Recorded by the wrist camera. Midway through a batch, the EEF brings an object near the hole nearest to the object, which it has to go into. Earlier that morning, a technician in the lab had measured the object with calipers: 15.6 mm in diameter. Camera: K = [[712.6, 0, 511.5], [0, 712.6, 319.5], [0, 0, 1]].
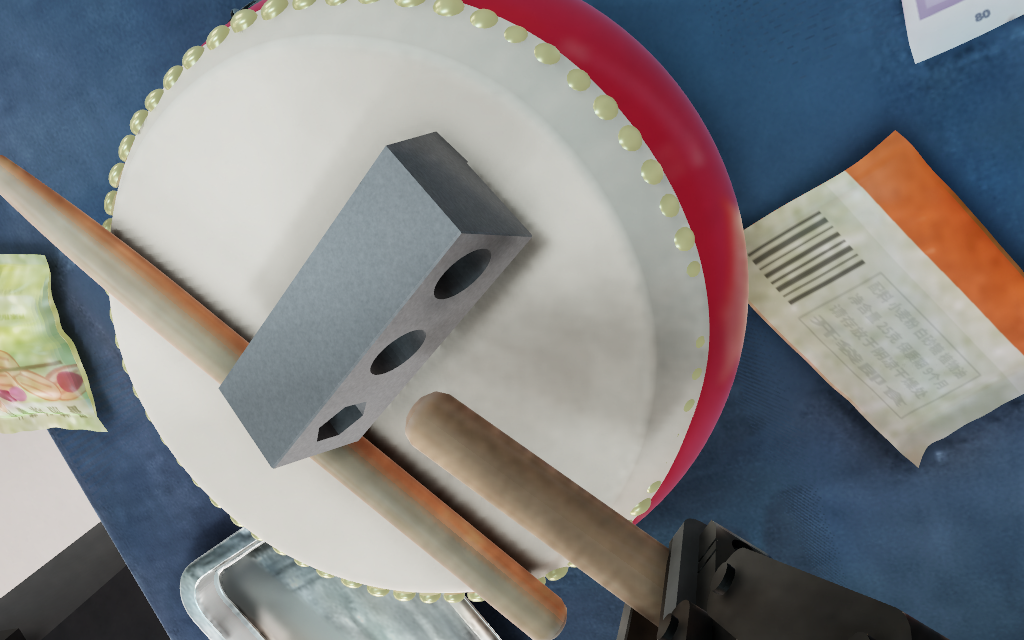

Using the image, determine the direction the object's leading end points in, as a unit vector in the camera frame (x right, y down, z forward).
[-0.81, -0.53, 0.23]
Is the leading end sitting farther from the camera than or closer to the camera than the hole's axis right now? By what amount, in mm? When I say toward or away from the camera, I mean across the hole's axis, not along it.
2.5 mm closer
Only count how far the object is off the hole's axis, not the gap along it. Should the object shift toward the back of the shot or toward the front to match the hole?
Toward the back
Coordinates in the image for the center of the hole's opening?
(398,352)
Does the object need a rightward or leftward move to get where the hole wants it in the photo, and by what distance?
Rightward, 5.2 mm
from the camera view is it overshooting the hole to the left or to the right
to the left
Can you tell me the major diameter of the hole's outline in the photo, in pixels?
68
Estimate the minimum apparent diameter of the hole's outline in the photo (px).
23
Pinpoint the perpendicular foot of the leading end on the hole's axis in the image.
(434,398)
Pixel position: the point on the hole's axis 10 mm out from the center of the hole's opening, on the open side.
(421,381)
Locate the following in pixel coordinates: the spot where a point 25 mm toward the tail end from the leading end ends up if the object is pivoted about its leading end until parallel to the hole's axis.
(476,488)
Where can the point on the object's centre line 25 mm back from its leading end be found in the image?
(496,466)
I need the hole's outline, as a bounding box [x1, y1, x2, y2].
[370, 329, 426, 374]
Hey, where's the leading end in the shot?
(416,408)
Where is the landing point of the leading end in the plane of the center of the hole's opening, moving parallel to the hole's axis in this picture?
(380,362)
